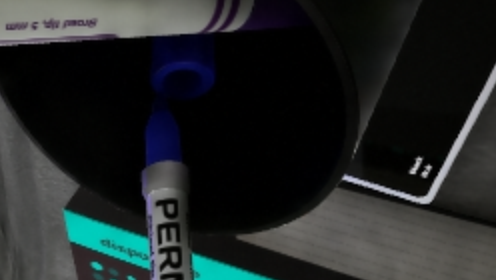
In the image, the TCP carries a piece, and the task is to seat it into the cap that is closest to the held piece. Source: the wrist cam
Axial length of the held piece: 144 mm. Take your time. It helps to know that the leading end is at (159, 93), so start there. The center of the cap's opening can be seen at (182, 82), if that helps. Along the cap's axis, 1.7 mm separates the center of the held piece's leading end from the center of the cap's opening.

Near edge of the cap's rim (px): (182, 69)
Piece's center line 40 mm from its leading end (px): (169, 236)
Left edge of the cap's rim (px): (163, 82)
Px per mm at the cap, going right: 4.0
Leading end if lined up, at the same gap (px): (182, 87)
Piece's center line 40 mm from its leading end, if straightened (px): (156, 237)
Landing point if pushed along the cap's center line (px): (159, 87)

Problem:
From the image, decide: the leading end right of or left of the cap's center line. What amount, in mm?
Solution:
Left, 6 mm

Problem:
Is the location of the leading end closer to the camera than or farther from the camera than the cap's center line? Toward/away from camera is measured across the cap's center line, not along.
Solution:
Farther

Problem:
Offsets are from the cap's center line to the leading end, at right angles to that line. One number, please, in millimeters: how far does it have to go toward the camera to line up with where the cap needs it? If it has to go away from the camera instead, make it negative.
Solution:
+2 mm
